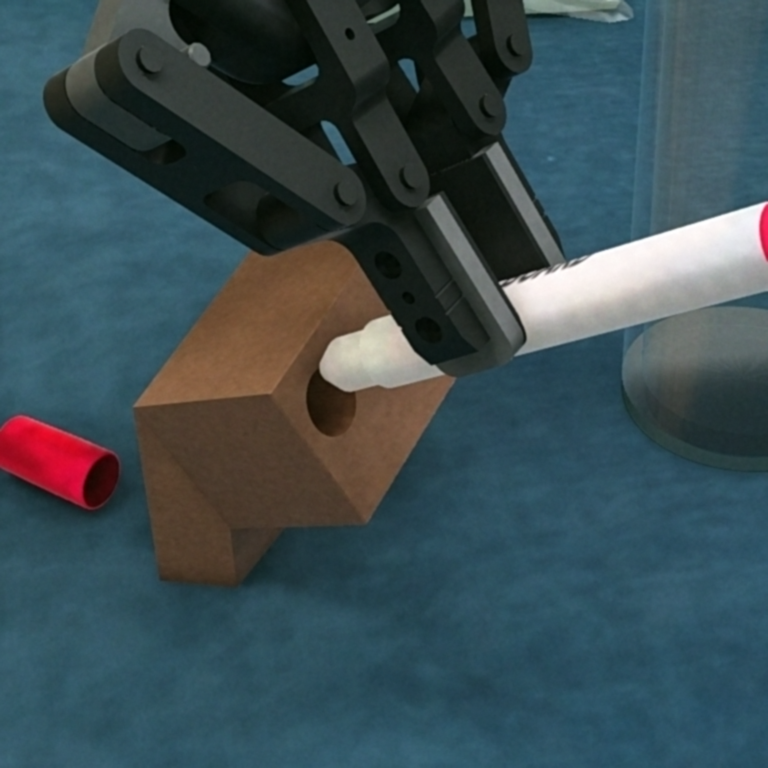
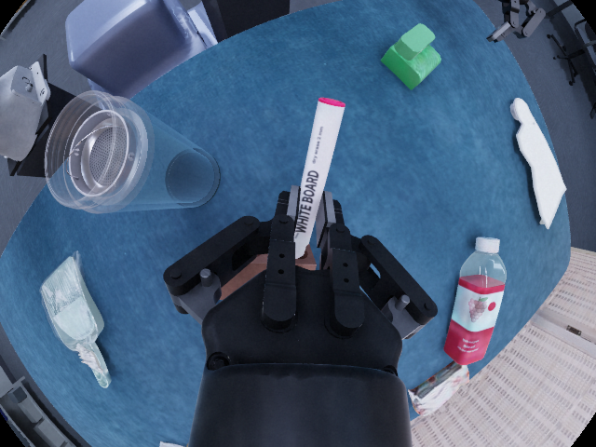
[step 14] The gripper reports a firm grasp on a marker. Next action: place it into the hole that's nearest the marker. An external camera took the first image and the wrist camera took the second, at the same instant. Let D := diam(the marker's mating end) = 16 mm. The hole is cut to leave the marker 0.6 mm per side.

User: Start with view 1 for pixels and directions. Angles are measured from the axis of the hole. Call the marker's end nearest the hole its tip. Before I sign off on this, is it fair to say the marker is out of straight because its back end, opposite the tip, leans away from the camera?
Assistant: No

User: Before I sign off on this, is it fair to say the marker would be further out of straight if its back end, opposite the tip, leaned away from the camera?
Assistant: No

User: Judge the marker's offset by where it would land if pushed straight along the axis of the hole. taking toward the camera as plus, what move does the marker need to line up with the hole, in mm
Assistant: -1 mm

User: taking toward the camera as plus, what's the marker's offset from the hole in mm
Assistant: +1 mm

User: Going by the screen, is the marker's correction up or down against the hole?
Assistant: The correction is down on the screen.

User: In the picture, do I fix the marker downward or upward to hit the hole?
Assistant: Fix it downward in the picture.

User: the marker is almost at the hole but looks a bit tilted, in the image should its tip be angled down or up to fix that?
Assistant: its tip should be angled up.

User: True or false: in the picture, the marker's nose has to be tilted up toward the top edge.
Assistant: True
